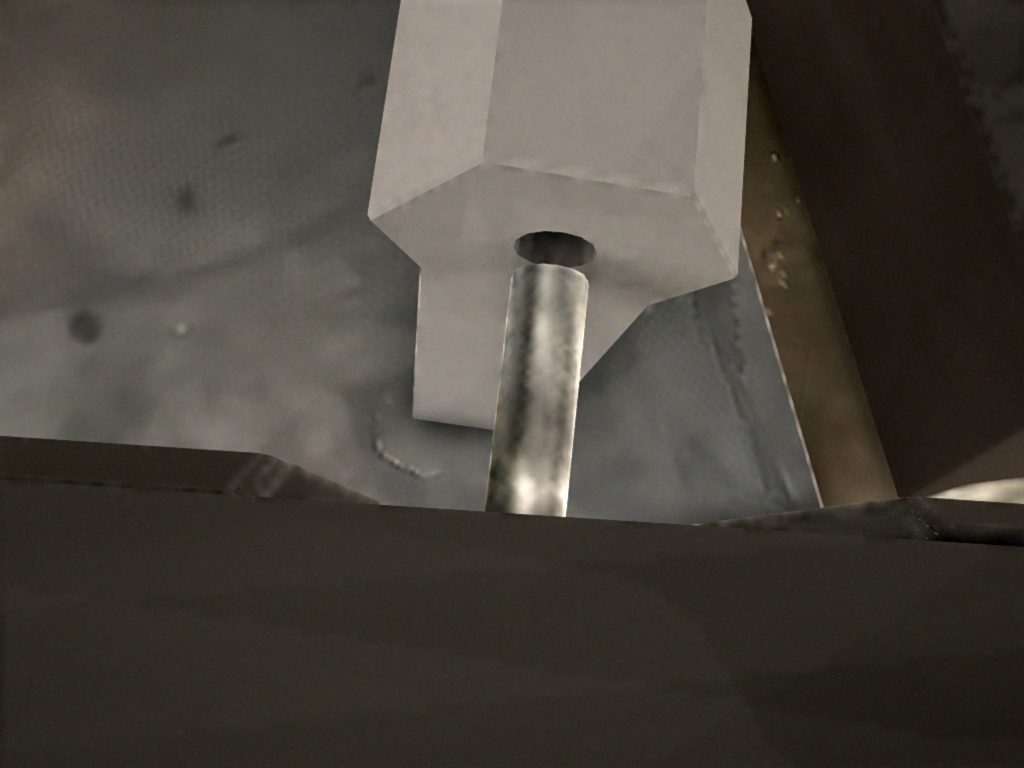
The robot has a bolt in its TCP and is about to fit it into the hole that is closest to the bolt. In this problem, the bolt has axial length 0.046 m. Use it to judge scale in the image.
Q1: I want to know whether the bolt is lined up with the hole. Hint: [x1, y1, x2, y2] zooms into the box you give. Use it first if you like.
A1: [310, 50, 740, 480]
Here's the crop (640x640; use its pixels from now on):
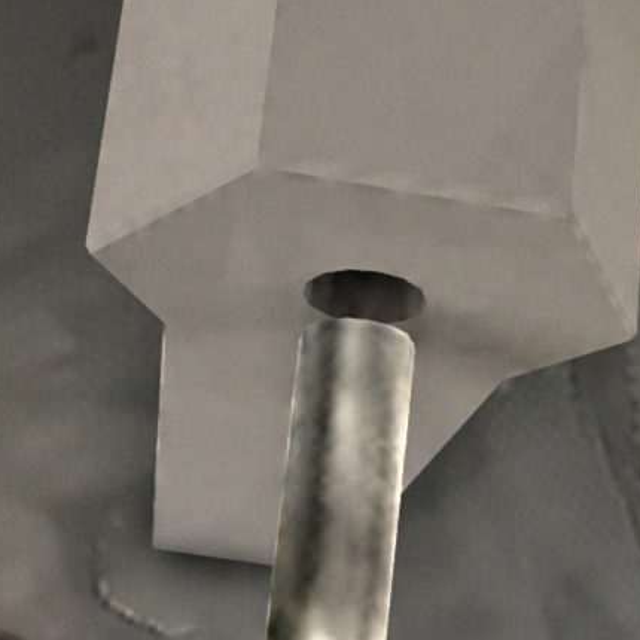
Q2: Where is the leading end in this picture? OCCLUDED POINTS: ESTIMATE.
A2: (358, 335)
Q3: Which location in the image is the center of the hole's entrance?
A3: (364, 297)
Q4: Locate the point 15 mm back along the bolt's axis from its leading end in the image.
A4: (335, 546)
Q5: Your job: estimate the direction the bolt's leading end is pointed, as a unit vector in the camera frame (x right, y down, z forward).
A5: [0.11, -0.96, 0.25]
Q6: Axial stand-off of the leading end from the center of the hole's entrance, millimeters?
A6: 2.5 mm
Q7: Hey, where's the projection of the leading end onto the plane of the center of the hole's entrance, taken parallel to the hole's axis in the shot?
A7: (361, 301)
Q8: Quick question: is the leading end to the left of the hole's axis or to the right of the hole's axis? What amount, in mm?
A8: 0.2 mm left
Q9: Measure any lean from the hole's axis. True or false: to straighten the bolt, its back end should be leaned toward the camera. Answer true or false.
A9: true
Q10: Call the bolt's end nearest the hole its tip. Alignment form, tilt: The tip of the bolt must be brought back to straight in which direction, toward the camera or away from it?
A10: The tip must be brought back 3° away from the camera.
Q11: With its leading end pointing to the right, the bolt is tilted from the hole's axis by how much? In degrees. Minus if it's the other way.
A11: 0
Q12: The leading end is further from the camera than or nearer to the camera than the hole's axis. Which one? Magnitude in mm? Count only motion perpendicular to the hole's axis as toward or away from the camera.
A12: 0.8 mm further
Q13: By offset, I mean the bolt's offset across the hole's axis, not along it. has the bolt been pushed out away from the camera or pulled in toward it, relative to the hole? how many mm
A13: pushed out away from the camera, 0.8 mm
